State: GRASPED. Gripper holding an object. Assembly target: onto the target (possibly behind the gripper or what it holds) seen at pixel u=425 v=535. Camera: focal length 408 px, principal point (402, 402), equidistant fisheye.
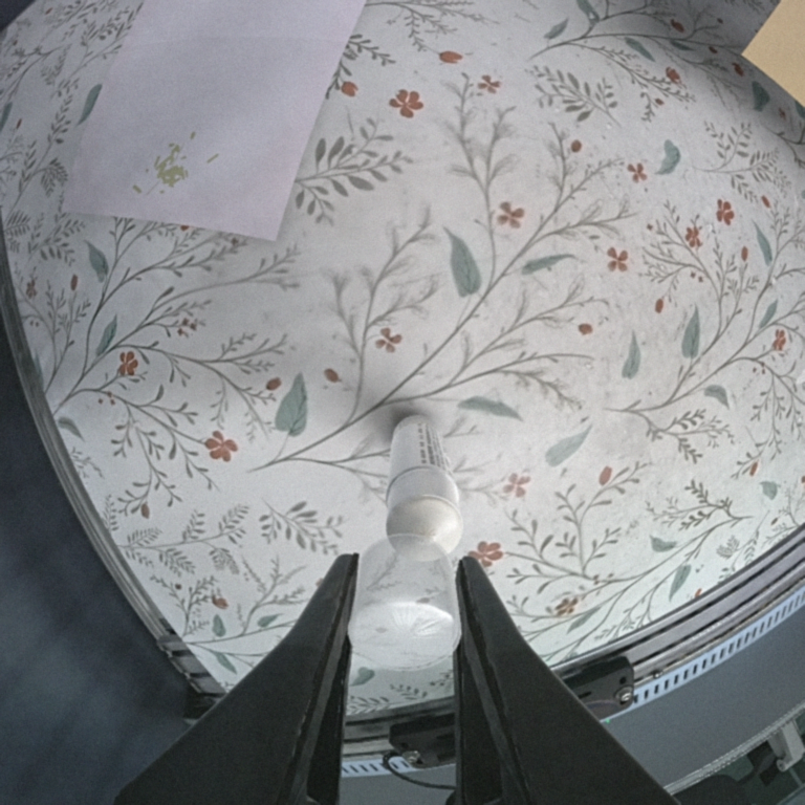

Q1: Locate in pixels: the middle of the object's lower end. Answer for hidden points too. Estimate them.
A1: (405, 573)

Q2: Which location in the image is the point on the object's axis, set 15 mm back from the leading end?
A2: (404, 608)

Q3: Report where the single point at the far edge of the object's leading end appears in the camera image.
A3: (407, 608)

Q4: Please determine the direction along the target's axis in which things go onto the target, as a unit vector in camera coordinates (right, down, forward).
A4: [0.01, -0.23, 0.97]

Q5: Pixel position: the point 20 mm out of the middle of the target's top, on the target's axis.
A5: (428, 576)

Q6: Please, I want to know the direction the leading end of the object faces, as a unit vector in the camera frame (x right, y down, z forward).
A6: [0.01, -0.21, 0.98]

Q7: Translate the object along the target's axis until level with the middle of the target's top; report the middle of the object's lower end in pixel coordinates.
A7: (405, 548)

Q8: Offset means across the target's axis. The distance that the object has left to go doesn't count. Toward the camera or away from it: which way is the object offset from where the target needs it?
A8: Away

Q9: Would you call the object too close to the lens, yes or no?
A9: No

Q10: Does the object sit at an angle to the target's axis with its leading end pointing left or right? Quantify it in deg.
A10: 0°

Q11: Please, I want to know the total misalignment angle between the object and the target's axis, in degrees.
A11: 1°
